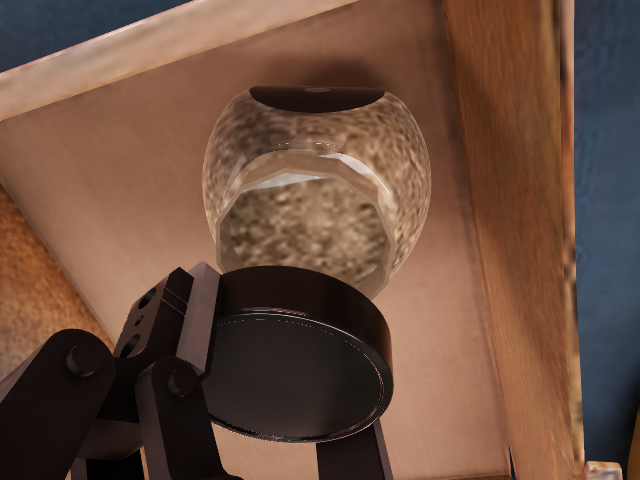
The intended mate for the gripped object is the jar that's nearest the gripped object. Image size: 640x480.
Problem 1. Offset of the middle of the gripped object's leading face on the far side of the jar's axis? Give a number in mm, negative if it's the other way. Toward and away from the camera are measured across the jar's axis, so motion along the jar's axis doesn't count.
22.4

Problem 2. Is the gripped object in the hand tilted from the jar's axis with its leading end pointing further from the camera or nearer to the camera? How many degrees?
nearer, 9°

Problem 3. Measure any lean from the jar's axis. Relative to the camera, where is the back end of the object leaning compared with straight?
Away from the camera

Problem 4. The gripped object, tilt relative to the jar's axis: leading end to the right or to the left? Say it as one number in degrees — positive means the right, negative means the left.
-2

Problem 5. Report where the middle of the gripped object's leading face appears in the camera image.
[286, 341]

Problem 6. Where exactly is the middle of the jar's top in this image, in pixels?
[303, 254]

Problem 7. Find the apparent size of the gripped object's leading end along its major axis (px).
210 px

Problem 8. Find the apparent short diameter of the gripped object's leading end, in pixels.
132 px

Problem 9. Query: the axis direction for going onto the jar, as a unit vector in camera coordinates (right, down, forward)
[0.08, -0.50, 0.86]

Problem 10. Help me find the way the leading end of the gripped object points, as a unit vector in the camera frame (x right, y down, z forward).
[0.08, -0.63, 0.77]

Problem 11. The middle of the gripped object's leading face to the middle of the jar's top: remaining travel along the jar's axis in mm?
16.7 mm

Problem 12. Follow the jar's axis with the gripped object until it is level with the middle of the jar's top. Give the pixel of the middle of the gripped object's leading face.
[293, 308]
